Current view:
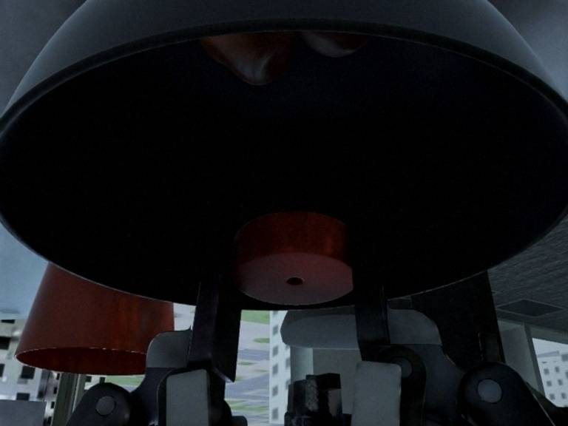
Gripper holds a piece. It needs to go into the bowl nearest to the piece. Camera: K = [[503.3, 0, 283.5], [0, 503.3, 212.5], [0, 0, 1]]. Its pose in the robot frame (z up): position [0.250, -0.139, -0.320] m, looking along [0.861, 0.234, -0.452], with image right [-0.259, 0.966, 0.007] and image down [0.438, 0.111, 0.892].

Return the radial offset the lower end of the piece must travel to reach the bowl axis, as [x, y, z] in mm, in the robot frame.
[1.1, -2.2, 0.0]

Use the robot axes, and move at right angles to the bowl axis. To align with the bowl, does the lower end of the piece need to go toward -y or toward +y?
-y

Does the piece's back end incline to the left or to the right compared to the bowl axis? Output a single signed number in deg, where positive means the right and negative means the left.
-1

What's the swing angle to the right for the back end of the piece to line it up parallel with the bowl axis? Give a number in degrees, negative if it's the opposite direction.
1

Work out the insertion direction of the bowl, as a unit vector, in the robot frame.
[0.00, 0.00, -1.00]

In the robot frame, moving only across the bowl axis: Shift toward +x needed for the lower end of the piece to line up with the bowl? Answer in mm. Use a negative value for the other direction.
1.1

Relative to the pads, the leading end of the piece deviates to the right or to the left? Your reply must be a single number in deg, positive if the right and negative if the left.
1

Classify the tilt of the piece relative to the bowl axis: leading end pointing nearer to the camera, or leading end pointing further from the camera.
further

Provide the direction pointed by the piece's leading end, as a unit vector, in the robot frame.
[0.09, 0.05, -0.99]

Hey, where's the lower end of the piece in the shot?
(295, 242)

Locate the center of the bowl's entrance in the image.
(287, 231)

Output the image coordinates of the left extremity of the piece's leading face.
(234, 242)

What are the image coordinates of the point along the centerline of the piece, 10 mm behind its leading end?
(295, 272)

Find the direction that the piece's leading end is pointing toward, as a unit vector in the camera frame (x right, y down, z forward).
[0.02, -0.84, 0.54]

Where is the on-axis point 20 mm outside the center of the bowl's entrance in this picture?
(288, 293)

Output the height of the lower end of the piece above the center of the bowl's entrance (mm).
4.0 mm

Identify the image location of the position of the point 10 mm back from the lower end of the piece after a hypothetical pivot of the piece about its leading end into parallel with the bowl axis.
(295, 273)
